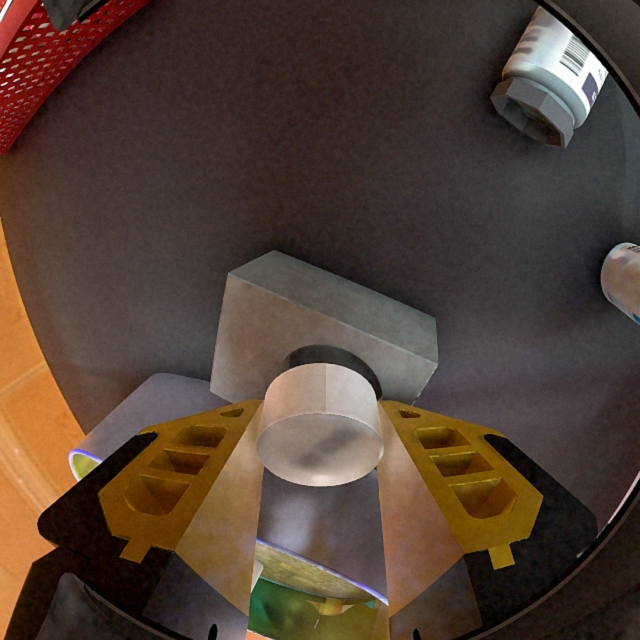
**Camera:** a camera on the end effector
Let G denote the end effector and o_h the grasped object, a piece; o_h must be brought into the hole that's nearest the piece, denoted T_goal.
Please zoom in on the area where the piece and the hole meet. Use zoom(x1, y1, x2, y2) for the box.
zoom(250, 290, 430, 470)
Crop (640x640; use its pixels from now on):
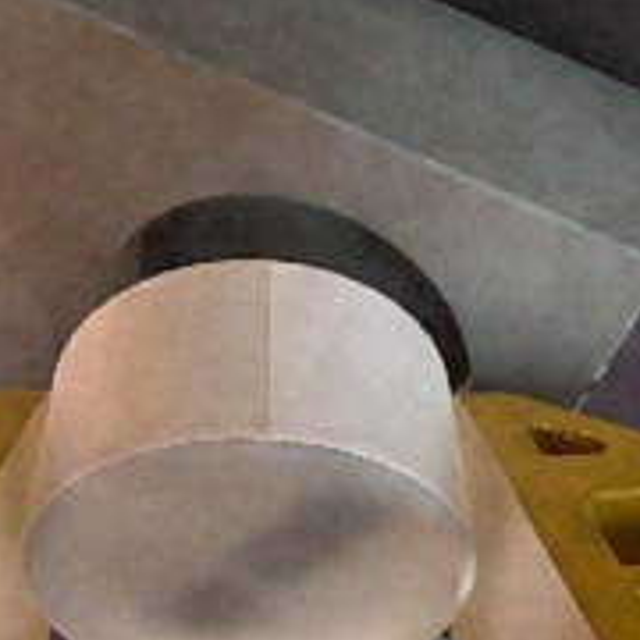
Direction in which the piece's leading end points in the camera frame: [0.01, -0.51, 0.86]
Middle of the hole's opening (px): [275, 367]
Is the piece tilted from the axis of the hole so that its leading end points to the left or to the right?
Left
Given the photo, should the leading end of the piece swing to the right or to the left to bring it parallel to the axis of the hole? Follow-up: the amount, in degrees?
17.6° right
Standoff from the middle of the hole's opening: 7 mm
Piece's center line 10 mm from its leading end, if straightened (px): [215, 483]
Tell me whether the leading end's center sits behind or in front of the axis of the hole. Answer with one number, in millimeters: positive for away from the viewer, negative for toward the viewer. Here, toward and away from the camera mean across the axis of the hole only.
0
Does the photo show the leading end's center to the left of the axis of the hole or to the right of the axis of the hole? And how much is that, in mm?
0 mm
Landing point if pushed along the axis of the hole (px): [273, 363]
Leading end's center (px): [250, 410]
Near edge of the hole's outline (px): [346, 216]
